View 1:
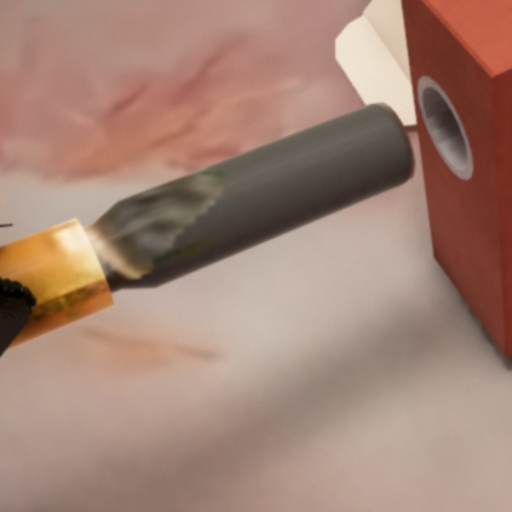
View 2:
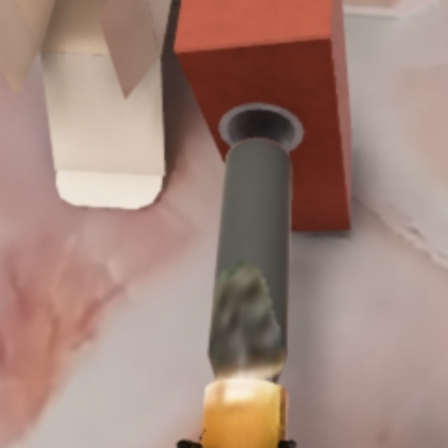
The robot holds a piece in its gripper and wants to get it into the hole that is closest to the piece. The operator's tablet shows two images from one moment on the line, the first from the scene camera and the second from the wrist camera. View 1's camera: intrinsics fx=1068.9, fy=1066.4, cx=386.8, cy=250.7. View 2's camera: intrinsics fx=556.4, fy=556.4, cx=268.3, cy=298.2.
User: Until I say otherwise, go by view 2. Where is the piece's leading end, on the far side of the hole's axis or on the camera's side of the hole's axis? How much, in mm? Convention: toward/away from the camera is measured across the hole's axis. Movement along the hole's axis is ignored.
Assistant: camera's side, 4 mm
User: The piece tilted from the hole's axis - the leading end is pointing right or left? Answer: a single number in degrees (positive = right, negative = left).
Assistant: -1
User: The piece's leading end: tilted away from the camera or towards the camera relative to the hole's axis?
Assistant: away
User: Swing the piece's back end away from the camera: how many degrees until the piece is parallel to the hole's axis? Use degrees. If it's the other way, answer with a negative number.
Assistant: +7
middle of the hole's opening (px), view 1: (444, 128)
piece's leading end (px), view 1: (394, 141)
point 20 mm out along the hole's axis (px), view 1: (352, 170)
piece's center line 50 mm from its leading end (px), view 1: (144, 241)
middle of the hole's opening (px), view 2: (261, 132)
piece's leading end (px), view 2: (258, 160)
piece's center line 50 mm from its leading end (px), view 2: (247, 349)
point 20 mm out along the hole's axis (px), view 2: (255, 199)
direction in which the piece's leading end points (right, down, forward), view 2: [0.04, -0.89, 0.46]
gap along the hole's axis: 11 mm
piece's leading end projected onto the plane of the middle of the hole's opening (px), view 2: (261, 123)
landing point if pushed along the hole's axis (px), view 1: (445, 118)
